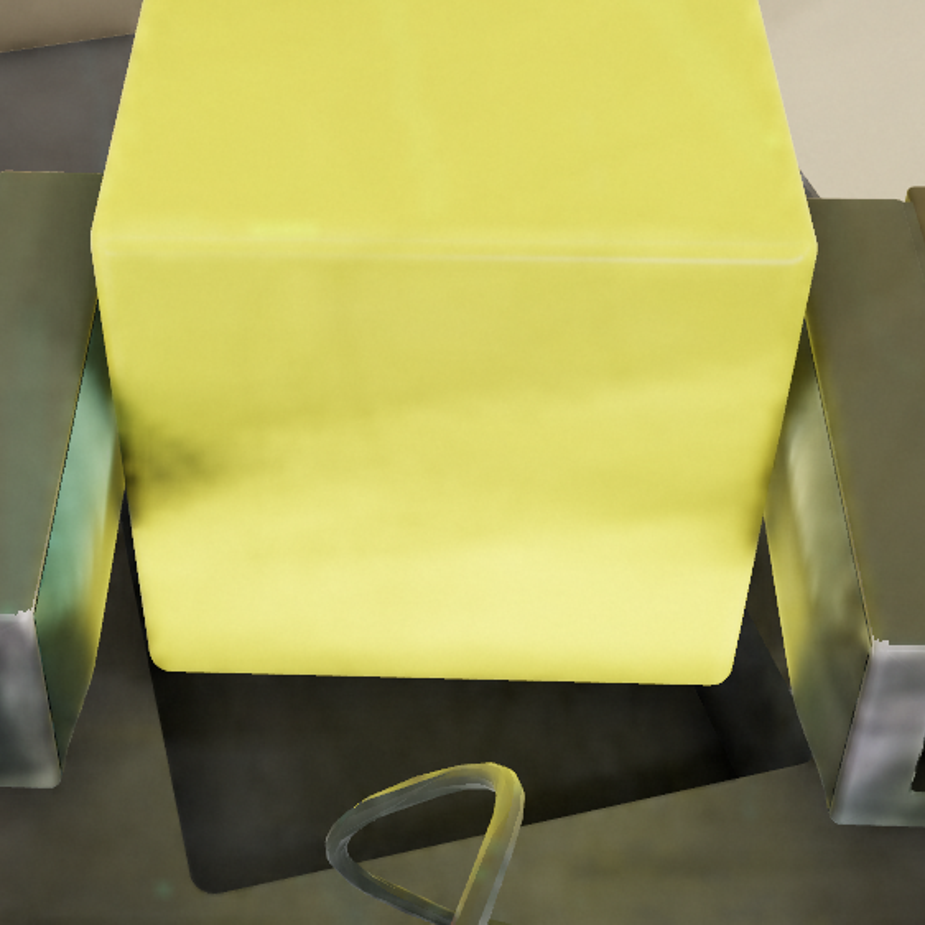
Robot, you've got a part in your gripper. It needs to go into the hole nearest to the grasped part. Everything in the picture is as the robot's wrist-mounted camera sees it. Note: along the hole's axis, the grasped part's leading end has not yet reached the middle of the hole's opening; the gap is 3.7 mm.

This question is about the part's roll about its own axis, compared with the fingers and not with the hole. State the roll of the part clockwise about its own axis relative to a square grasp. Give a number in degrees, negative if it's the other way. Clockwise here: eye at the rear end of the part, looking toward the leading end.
0
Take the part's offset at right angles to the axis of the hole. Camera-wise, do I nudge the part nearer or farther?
nearer
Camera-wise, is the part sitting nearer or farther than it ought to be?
farther
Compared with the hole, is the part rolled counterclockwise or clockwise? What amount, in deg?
clockwise, 16°
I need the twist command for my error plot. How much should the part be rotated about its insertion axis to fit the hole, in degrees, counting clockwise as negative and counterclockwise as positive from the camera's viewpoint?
16°
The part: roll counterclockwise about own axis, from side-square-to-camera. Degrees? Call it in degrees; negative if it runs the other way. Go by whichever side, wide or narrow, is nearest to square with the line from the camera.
1
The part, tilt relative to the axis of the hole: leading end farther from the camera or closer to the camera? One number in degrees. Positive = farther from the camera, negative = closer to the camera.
1
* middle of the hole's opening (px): (432, 583)
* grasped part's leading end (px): (438, 475)
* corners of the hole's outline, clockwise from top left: (104, 437), (609, 347), (825, 758), (195, 899)
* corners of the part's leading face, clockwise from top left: (204, 300), (674, 305), (731, 694), (150, 683)
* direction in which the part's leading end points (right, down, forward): [0.02, 0.75, 0.66]
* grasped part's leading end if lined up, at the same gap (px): (432, 556)
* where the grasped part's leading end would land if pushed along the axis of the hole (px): (438, 502)
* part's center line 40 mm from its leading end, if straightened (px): (445, 129)
